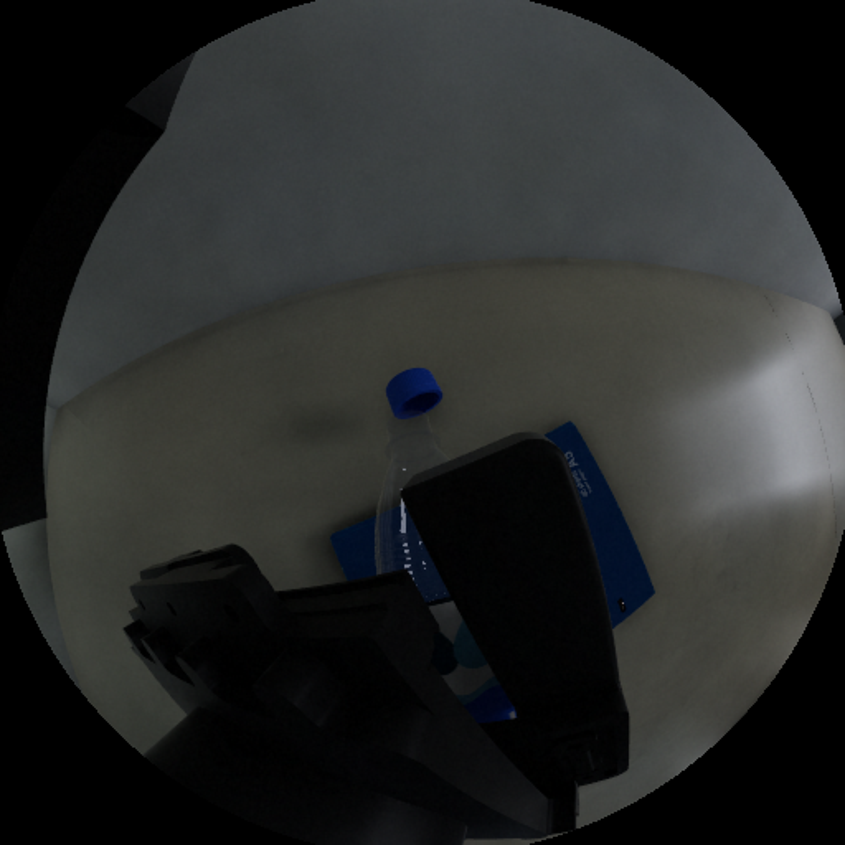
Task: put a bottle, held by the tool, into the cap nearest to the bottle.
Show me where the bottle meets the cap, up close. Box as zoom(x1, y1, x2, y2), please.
zoom(300, 360, 470, 530)
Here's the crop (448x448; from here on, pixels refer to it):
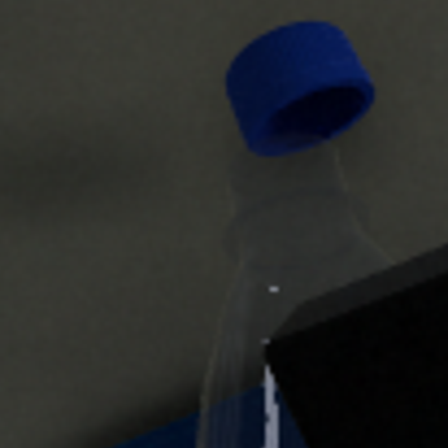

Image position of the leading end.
x=281, y=167

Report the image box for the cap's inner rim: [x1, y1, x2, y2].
[257, 85, 365, 150]

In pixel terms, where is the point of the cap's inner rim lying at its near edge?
x=303, y=95

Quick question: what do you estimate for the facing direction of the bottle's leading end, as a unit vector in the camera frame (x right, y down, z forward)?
[-0.22, -0.81, 0.55]

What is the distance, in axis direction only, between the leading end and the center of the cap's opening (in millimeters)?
7 mm

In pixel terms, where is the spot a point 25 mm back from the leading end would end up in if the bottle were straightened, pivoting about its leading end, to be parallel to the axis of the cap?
x=325, y=268

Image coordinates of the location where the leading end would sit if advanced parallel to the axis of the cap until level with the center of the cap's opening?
x=270, y=140

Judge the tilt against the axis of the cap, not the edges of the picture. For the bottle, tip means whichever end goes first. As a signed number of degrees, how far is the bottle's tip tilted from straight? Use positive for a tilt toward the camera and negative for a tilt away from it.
-13.3°

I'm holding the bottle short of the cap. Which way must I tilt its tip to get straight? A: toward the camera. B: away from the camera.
A

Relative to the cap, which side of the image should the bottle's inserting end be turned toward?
Left

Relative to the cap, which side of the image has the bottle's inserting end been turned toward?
Right

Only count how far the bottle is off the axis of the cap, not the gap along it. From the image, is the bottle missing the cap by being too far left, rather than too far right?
Yes

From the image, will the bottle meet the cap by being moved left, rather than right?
No

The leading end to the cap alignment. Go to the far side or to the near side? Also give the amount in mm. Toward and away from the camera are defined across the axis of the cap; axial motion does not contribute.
Hard to tell from this view: somewhere between 4 mm to the near side and 7 mm to the far side. I'd look again from closer, or from another side.
